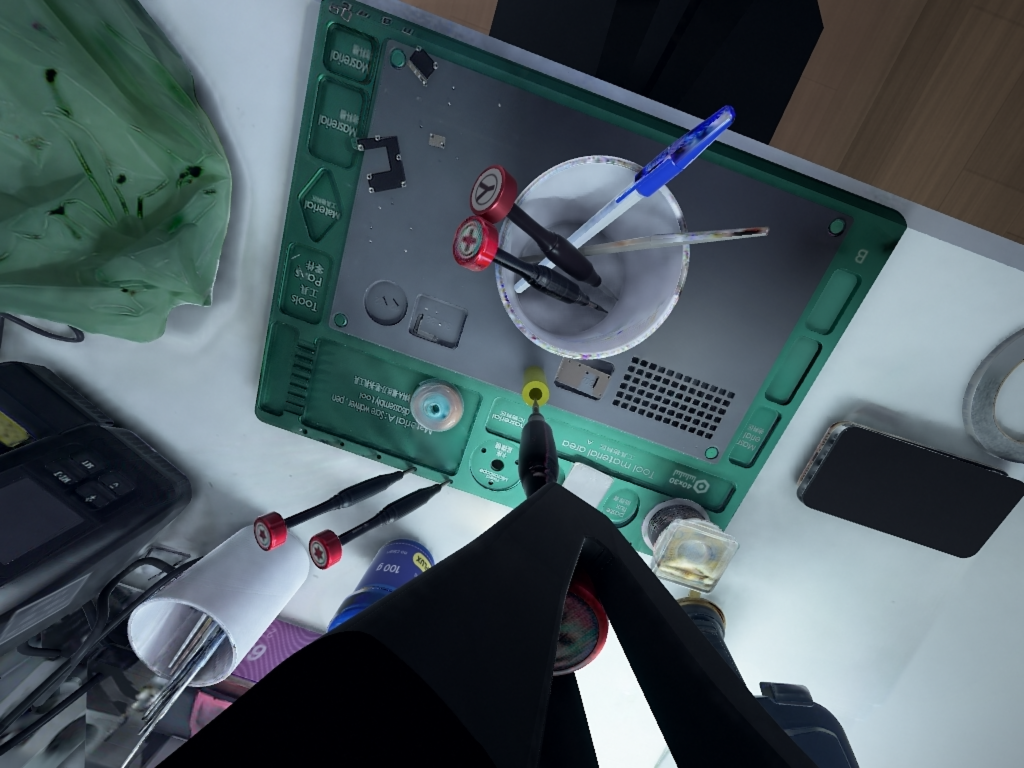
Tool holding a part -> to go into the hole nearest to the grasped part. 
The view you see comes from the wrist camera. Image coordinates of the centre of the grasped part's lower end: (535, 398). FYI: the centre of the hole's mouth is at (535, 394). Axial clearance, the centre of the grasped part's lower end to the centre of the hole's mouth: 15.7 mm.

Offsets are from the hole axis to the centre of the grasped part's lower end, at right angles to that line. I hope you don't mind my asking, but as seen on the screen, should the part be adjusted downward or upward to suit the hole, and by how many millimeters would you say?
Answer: Downward, 2 mm
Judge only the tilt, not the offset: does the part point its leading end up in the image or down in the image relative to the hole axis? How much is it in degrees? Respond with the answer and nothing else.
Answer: Down, 1 degree
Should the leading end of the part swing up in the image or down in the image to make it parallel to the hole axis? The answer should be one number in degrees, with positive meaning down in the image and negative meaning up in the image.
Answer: -1
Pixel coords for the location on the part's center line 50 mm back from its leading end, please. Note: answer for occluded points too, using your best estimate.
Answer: (536, 432)
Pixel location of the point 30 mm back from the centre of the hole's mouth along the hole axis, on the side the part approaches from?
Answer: (536, 409)
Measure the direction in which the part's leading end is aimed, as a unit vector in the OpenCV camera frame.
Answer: [0.06, -0.22, 0.97]
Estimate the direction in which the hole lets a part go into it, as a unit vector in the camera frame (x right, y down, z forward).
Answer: [0.05, -0.23, 0.97]
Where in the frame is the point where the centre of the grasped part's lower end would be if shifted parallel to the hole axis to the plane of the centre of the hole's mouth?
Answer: (534, 391)
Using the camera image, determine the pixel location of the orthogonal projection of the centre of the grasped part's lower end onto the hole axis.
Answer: (536, 401)
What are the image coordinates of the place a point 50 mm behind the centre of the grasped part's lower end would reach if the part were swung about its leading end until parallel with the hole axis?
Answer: (537, 433)
